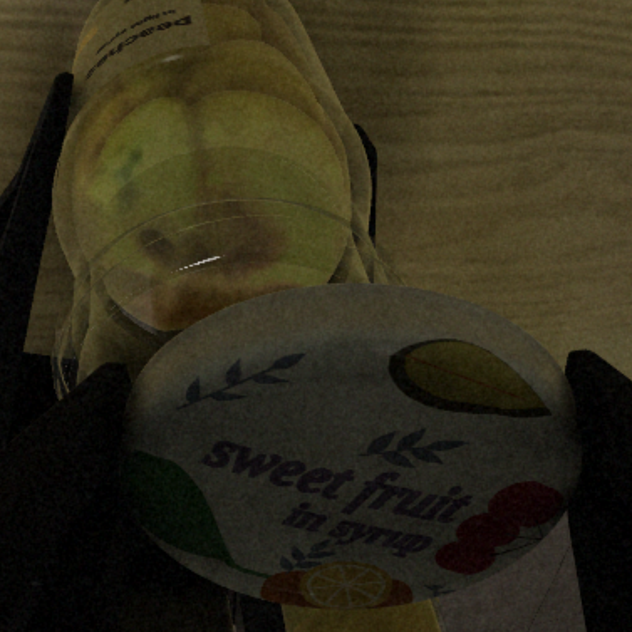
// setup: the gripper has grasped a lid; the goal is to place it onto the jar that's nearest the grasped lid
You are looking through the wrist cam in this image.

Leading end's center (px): [350, 452]
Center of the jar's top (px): [245, 398]
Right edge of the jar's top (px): [426, 356]
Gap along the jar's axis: 15.0 mm
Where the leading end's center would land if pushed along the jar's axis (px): [327, 374]
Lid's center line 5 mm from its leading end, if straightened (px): [358, 481]
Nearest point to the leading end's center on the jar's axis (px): [259, 478]

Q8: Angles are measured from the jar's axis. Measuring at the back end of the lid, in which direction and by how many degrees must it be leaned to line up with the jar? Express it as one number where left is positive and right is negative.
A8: -12°

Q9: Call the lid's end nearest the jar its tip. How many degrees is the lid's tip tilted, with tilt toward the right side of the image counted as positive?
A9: 12°

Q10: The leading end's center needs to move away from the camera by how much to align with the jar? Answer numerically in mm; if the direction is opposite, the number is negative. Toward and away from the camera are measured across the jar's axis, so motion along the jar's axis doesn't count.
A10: 1.3

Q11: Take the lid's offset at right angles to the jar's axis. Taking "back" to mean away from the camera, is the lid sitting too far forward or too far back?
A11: too far forward
